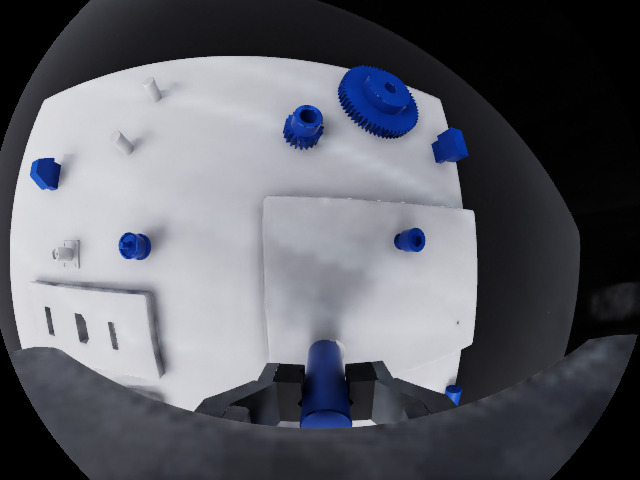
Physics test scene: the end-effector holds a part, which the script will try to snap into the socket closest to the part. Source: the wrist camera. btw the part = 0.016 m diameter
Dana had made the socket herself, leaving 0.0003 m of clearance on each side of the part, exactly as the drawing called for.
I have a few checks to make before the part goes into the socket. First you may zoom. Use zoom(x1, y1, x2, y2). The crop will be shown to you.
zoom(270, 310, 440, 480)
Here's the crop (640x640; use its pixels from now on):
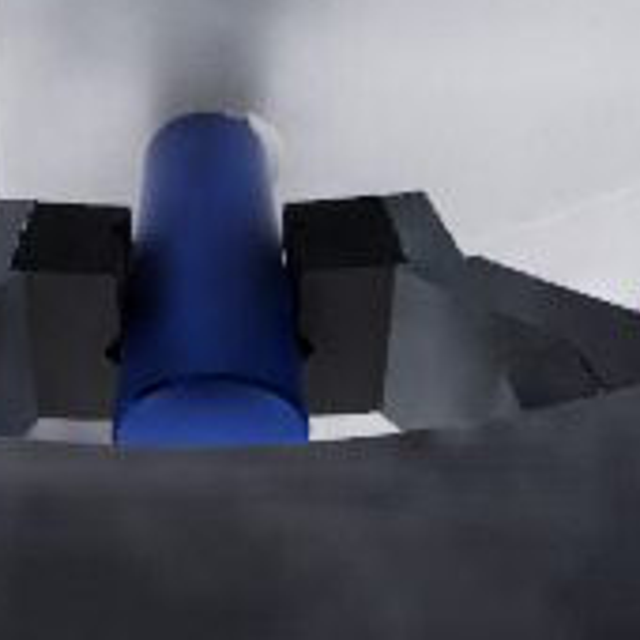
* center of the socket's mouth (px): [225, 167]
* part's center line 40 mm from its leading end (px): [209, 371]
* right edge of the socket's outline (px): [282, 159]
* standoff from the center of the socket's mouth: 6.5 mm
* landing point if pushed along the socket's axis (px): [192, 145]

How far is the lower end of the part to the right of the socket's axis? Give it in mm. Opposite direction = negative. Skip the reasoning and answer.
-4.8

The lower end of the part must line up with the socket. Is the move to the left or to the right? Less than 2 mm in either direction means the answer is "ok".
right

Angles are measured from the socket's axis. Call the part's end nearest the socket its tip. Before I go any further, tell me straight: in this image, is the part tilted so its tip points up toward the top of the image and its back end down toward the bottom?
Yes

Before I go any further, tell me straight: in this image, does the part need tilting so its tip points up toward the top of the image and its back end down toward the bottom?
No

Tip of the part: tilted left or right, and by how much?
Right by 16°

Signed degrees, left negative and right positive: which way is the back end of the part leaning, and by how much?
-16°

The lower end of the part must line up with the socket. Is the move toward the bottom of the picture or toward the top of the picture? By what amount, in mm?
down, 4.0 mm

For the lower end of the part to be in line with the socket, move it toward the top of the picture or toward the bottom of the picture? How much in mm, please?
down, 4.0 mm
